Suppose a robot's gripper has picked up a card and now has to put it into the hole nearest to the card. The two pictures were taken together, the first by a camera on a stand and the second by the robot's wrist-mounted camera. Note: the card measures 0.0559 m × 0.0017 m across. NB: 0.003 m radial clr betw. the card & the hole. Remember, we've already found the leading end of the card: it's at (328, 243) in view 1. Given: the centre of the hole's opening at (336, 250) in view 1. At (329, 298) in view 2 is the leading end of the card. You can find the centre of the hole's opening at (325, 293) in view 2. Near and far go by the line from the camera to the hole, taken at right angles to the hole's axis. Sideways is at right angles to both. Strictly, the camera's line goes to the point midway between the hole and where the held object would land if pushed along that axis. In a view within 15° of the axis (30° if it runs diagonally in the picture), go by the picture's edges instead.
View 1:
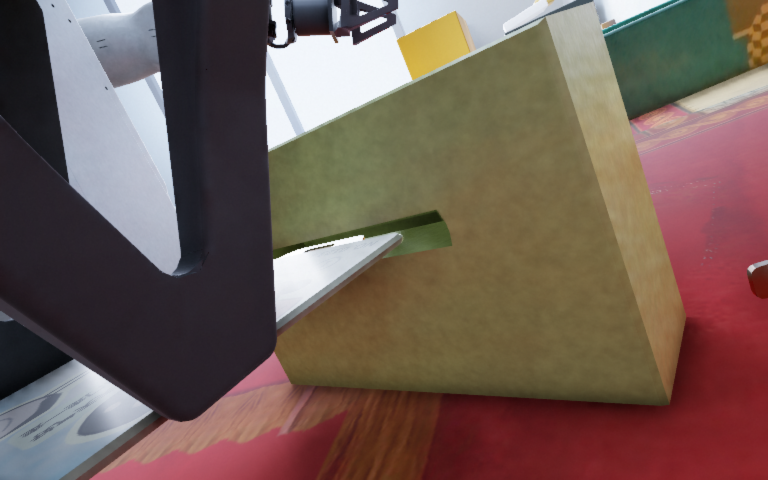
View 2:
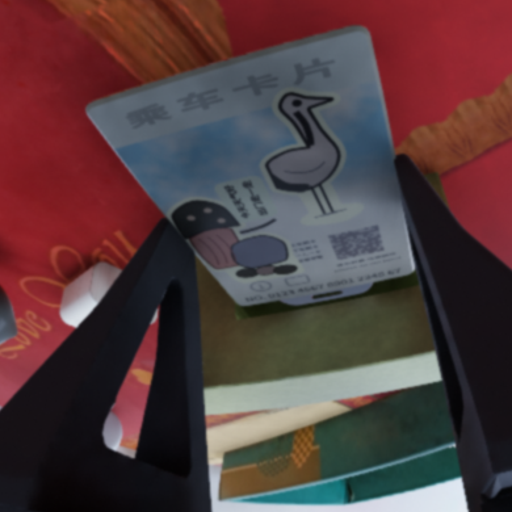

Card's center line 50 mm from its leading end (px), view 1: (122, 373)
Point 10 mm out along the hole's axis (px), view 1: (307, 271)
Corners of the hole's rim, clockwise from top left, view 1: (253, 254), (440, 208), (454, 245), (266, 279)
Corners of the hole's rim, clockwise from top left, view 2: (234, 300), (418, 263), (423, 284), (234, 320)
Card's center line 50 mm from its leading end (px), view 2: (285, 210)
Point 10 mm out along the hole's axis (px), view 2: (319, 278)
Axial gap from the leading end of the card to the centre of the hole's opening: 0 mm
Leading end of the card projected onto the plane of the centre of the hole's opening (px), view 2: (329, 299)
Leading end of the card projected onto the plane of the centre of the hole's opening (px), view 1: (329, 243)

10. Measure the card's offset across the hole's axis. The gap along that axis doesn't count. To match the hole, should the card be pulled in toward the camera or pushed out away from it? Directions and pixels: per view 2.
Pushed out

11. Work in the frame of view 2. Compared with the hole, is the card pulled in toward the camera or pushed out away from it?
Pulled in

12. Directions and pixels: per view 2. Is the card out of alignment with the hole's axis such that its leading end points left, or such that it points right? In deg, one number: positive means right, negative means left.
+1

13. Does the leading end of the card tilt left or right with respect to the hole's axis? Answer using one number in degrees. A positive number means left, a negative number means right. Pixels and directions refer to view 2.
-1

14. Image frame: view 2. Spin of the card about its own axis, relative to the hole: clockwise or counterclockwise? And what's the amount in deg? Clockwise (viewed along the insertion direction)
0°

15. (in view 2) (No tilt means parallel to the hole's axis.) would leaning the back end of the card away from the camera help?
yes

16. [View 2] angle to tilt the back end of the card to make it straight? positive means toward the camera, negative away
-2°

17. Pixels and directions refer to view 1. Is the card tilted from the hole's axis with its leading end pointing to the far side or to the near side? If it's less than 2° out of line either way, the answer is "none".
none
